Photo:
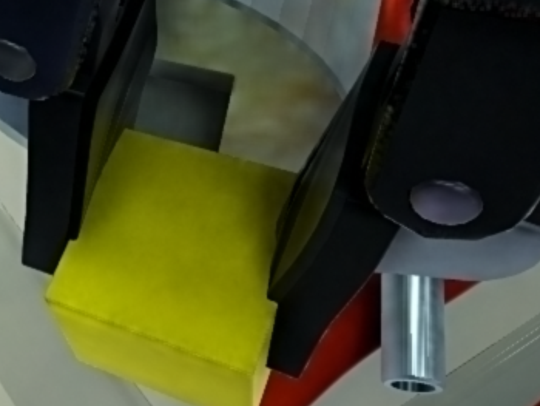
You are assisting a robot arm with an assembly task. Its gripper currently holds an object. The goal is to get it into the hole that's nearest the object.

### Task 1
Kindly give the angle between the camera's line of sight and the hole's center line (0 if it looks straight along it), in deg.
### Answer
60
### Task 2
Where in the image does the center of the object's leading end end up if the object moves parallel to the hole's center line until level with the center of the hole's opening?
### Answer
(234, 131)
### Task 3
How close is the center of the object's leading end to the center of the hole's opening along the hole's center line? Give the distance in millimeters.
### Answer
10 mm
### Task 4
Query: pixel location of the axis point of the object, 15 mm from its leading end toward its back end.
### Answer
(179, 295)
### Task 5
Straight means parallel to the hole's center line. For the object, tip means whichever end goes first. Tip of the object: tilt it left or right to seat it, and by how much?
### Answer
Left by 5°
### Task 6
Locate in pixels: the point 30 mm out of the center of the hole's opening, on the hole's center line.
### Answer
(69, 296)
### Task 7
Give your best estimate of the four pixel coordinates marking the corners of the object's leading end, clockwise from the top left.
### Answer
(119, 125), (320, 177), (306, 262), (139, 211)
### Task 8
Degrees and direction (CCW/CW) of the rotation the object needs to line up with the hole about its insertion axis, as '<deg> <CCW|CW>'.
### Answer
7 CW
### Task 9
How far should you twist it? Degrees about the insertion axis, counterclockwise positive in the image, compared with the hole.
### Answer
-7
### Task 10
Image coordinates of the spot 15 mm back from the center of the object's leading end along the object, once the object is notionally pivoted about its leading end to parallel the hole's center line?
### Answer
(189, 298)
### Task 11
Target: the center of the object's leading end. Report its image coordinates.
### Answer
(217, 197)
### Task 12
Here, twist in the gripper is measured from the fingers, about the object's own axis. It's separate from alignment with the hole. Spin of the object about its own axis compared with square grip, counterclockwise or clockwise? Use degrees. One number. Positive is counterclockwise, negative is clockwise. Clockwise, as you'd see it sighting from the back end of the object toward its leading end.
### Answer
9
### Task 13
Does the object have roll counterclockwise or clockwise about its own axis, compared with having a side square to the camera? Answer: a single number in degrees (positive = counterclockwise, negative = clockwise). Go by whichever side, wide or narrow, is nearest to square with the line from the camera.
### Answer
10
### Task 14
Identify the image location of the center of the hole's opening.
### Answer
(132, 106)
